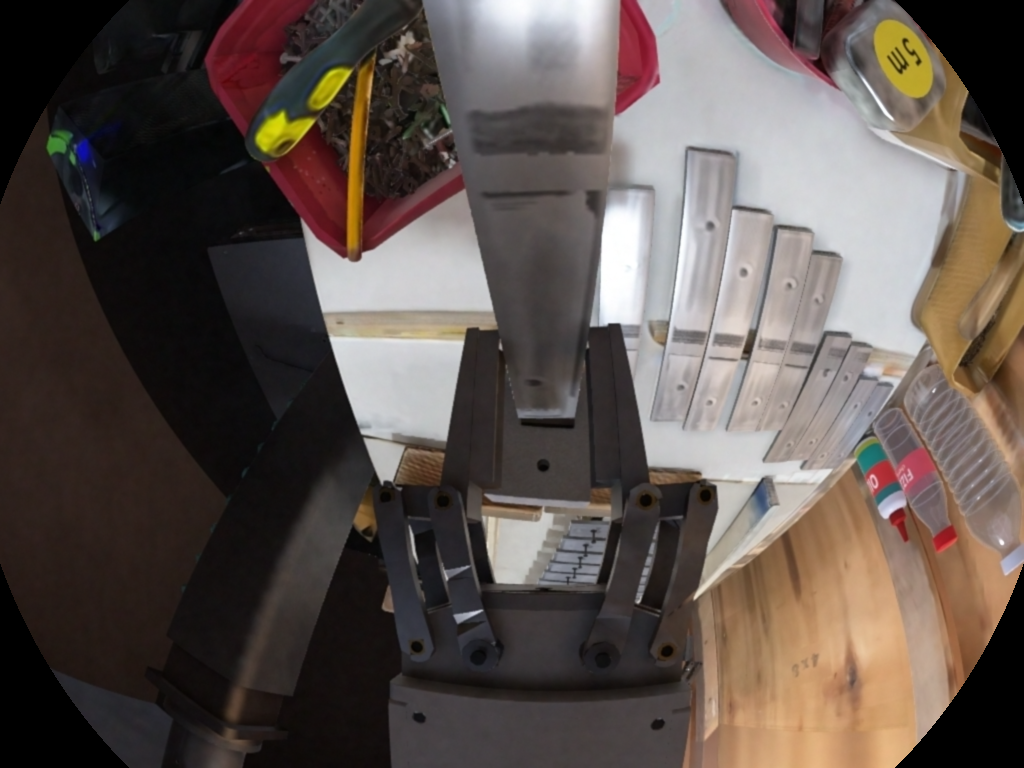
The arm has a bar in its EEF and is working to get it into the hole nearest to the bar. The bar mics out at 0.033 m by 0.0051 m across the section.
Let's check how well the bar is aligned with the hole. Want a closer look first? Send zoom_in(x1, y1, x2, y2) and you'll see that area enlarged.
zoom_in(440, 280, 630, 470)
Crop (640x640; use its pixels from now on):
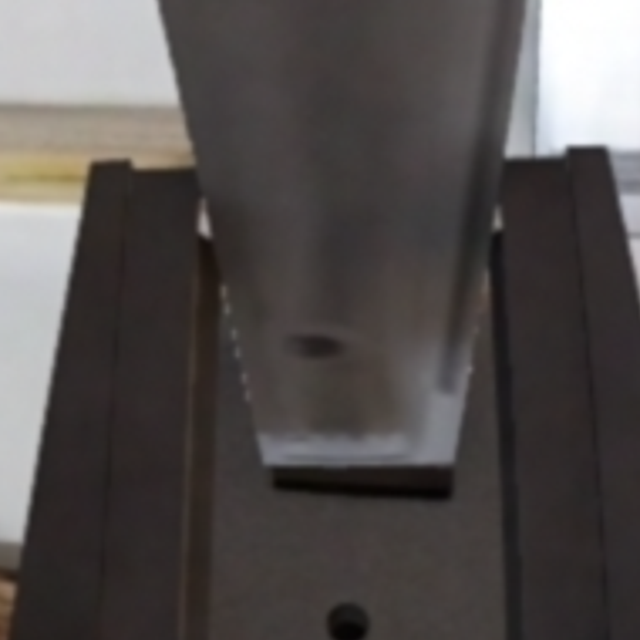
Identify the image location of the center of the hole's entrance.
[359, 477]
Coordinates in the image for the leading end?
[358, 451]
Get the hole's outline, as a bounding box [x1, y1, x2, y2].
[263, 451, 454, 503]
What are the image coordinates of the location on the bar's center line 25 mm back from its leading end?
[356, 394]
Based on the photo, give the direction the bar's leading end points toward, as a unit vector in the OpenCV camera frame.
[0.09, 0.42, 0.90]
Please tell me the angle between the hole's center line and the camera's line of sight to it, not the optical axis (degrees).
19
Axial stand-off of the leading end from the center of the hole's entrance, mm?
24.1 mm
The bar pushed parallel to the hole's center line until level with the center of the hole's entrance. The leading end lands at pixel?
[359, 494]
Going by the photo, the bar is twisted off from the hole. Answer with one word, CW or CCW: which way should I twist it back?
CW
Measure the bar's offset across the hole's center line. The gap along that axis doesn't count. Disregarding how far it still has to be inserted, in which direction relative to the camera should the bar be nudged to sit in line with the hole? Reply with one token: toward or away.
away
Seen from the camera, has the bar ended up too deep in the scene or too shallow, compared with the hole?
Too shallow
